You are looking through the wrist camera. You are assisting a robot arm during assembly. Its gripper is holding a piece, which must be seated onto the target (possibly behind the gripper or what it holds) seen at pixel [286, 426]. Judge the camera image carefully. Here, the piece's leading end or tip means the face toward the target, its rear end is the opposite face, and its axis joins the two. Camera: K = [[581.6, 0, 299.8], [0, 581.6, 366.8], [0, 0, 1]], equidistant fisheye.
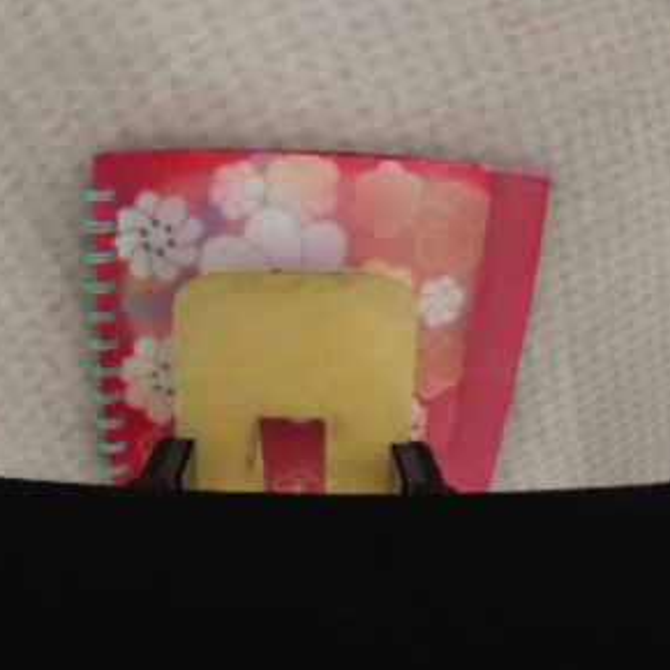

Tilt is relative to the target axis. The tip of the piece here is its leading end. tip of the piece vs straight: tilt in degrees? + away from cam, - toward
+11.6°

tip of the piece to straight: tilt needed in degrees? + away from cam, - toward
-11.6°

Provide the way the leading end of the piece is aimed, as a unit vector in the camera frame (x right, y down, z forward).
[0.00, -0.21, 0.98]

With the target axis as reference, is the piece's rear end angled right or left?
left

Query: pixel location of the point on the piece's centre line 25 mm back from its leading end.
[293, 462]

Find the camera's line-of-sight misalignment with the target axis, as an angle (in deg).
29.0°

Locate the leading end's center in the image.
[294, 436]

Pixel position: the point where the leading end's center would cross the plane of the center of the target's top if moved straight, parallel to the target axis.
[286, 402]

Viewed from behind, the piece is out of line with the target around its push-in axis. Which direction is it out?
Counterclockwise

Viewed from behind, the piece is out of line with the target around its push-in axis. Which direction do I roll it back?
Clockwise

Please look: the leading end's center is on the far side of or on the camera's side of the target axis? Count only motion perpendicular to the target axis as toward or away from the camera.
camera's side

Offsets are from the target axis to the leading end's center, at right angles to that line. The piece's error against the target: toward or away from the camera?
Toward
